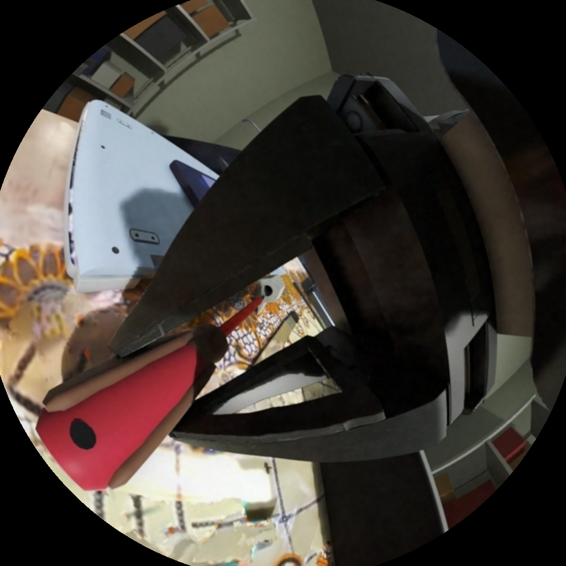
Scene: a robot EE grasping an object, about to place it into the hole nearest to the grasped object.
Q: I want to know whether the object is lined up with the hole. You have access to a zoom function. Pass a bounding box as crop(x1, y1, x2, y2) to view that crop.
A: crop(220, 230, 320, 330)
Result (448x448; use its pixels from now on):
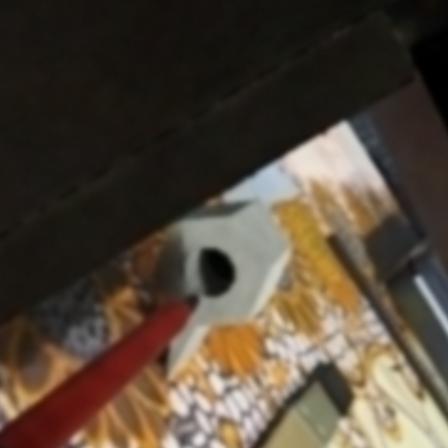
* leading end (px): [197, 298]
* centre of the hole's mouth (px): [210, 272]
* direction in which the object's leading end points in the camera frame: [0.17, -0.13, 0.98]
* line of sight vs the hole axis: 19.6°
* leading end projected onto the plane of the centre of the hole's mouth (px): [199, 296]
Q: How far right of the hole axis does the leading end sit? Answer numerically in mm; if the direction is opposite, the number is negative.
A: -3
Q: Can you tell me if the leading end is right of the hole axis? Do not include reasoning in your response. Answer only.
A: no
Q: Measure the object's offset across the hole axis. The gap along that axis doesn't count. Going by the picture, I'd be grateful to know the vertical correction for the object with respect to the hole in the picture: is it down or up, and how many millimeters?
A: Up, 6 mm
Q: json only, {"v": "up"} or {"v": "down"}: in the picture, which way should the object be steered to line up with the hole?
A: {"v": "up"}
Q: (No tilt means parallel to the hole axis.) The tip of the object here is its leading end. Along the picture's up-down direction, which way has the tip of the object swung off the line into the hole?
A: Downward
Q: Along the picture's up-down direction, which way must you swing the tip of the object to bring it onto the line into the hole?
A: Upward
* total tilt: 2.9°
